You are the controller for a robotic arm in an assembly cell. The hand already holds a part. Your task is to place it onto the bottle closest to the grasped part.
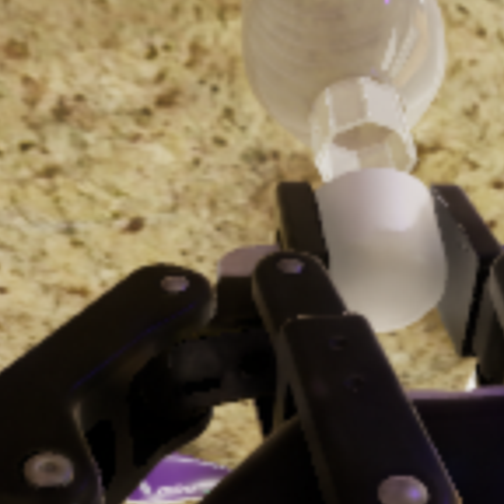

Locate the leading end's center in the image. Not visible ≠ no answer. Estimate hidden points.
(368, 216)
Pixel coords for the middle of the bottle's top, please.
(366, 160)
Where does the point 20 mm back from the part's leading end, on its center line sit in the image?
(380, 288)
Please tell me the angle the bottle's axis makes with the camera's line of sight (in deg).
35°
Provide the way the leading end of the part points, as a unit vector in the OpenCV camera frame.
[-0.01, -0.64, 0.76]
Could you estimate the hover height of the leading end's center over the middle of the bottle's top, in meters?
0.0139 m
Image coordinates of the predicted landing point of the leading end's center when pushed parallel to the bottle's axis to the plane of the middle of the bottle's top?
(361, 178)
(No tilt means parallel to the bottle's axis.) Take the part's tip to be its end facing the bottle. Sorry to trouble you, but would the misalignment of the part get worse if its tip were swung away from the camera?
No
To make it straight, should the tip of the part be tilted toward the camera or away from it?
The tip should be tilted 7° away from the camera.
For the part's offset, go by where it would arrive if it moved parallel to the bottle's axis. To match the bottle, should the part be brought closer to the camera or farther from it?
Closer
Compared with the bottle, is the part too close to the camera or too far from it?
Too far
